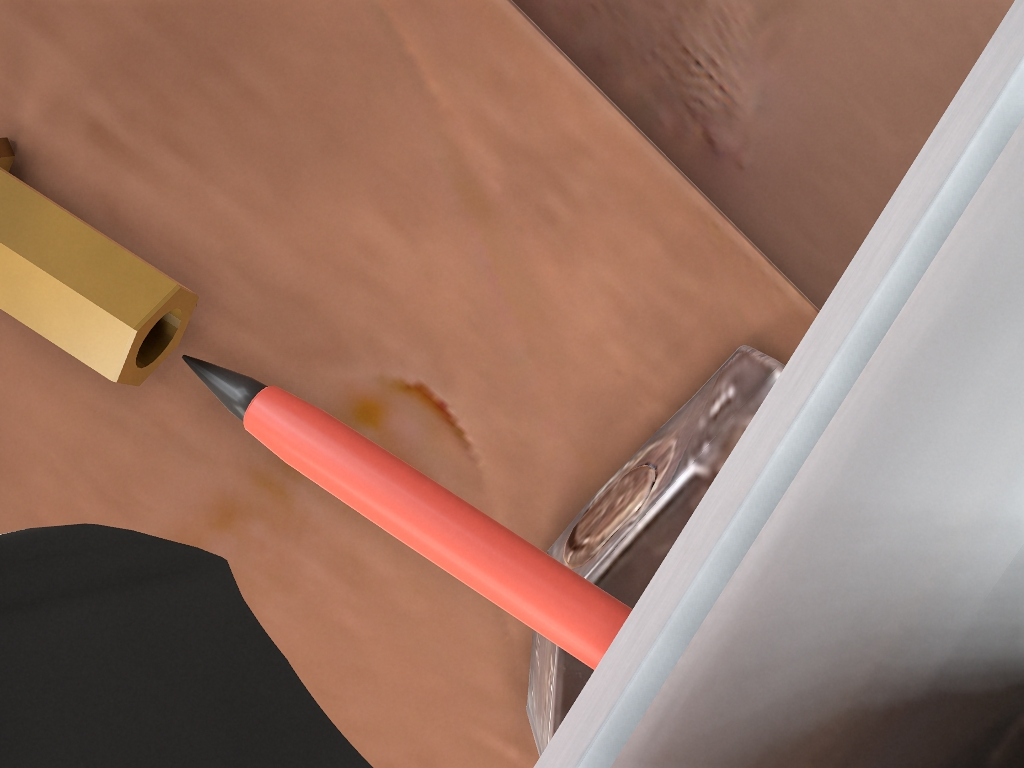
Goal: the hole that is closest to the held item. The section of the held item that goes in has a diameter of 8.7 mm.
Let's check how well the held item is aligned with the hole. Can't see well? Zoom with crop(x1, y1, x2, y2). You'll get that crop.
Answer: crop(90, 190, 430, 530)
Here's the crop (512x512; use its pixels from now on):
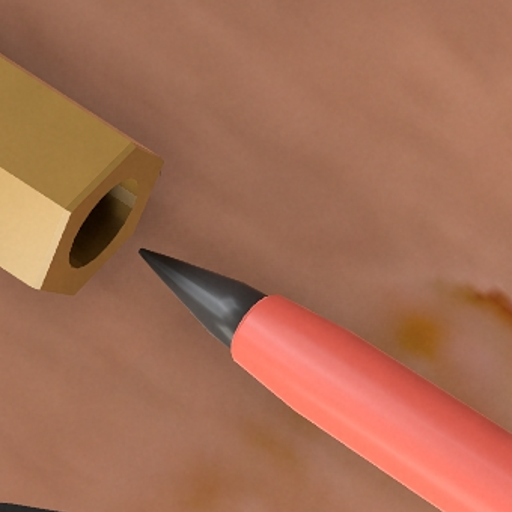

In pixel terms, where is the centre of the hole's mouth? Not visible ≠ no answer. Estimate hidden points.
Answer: (104,223)

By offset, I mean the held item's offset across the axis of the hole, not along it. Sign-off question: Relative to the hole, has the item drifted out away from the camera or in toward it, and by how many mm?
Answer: Out away from the camera, 4.7 mm

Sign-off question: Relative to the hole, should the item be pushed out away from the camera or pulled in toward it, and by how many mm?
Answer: In toward the camera, 4.7 mm

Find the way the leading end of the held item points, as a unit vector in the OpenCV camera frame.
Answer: [-0.84, -0.52, 0.19]

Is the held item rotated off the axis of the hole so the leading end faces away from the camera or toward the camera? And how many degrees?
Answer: away, 10°

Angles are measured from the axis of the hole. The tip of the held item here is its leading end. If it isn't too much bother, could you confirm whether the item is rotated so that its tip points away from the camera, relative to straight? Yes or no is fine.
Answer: Yes

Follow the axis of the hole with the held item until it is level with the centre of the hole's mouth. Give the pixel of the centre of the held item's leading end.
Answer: (116,234)

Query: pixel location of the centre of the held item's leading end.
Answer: (140,250)

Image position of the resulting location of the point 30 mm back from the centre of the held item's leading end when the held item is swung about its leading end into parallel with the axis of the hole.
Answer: (406,423)

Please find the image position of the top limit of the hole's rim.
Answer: (135,179)
